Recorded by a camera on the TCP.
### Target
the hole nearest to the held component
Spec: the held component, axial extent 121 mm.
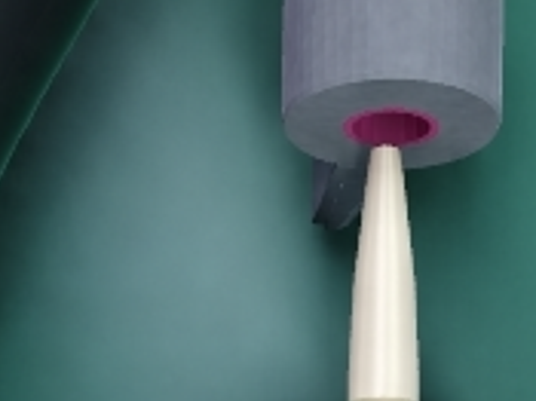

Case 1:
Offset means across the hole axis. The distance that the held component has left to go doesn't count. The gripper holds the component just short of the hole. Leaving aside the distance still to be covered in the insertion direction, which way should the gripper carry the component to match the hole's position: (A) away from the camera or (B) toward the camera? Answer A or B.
B
